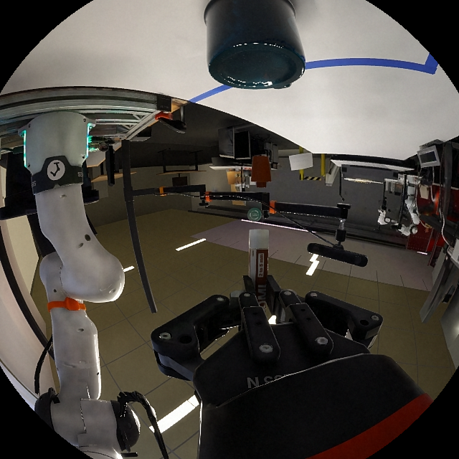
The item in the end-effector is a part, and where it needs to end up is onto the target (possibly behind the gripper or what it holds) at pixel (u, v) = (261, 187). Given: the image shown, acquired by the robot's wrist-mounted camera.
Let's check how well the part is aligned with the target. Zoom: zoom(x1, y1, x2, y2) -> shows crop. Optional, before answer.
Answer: zoom(200, 170, 300, 270)
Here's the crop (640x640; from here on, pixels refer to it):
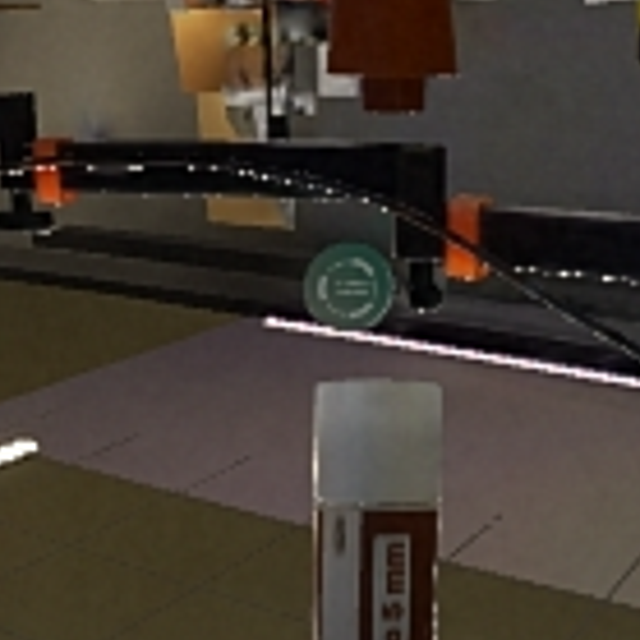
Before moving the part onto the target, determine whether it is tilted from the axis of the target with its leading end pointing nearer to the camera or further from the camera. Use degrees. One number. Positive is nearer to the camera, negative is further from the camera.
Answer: -20.7
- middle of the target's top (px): (392, 111)
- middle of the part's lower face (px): (378, 384)
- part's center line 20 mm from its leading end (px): (376, 527)
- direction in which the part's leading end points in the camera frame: [0.02, -1.00, 0.07]
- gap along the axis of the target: 37.6 mm
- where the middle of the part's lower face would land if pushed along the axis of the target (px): (378, 115)
